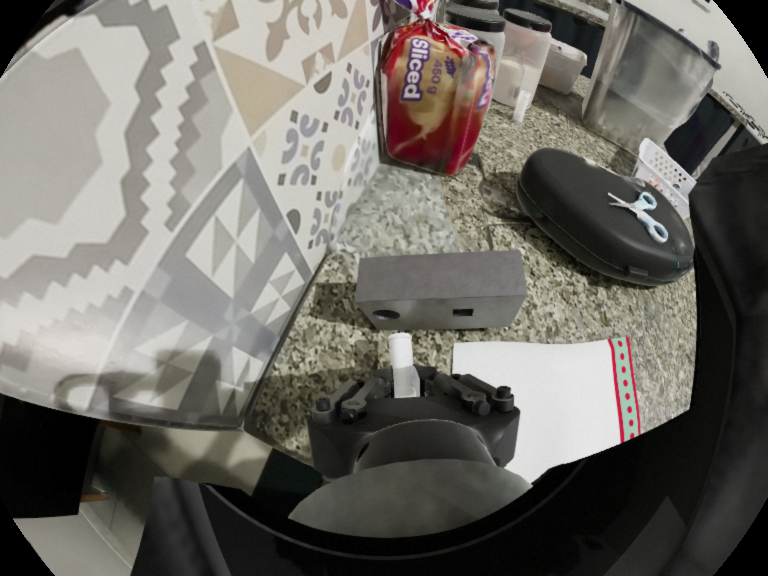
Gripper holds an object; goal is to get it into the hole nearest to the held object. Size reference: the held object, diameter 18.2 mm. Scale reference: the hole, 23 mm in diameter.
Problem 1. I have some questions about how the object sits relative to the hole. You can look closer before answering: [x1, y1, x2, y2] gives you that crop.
[350, 270, 500, 420]
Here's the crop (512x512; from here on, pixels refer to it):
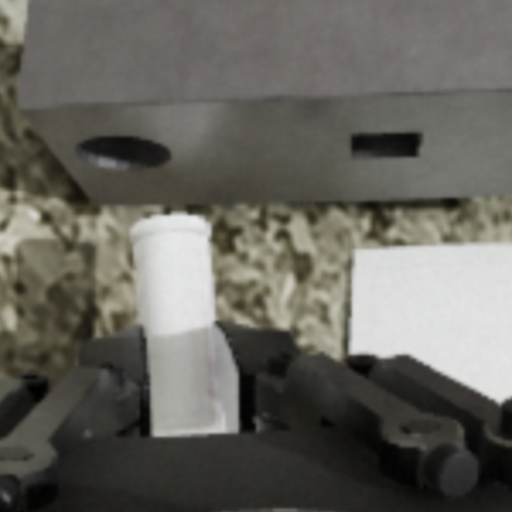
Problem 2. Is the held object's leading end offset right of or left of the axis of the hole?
Right
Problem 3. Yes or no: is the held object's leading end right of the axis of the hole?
Yes
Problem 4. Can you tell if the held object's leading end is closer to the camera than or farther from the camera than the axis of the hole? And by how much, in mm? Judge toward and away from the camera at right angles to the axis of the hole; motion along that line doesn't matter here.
Hard to tell from this view: probably between 5 mm closer and 5 mm farther. I'd look again from closer, or from another side.
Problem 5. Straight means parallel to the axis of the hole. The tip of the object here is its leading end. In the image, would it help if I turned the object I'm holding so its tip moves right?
Yes
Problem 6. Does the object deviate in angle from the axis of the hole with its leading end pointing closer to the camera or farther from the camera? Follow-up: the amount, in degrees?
Farther, 1.5°
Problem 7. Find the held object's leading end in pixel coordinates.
[169, 225]
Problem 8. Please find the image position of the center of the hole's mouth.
[123, 153]
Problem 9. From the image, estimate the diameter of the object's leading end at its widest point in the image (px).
79 px
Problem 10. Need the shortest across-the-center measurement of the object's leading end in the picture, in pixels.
23 px
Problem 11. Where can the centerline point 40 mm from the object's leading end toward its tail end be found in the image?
[182, 396]
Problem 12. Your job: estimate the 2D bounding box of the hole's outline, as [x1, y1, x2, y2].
[74, 136, 172, 169]
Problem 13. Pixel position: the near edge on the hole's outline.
[122, 136]
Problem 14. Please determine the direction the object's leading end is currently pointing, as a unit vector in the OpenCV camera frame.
[-0.06, -0.89, 0.45]
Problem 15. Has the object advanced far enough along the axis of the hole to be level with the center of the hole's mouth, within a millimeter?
No
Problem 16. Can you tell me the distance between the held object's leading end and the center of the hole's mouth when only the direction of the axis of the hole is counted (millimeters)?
16 mm
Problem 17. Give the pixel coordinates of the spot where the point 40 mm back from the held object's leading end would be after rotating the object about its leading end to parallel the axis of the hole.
[161, 396]
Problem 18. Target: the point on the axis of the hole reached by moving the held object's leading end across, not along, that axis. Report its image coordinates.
[119, 220]
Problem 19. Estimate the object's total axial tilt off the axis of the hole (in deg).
6.7°
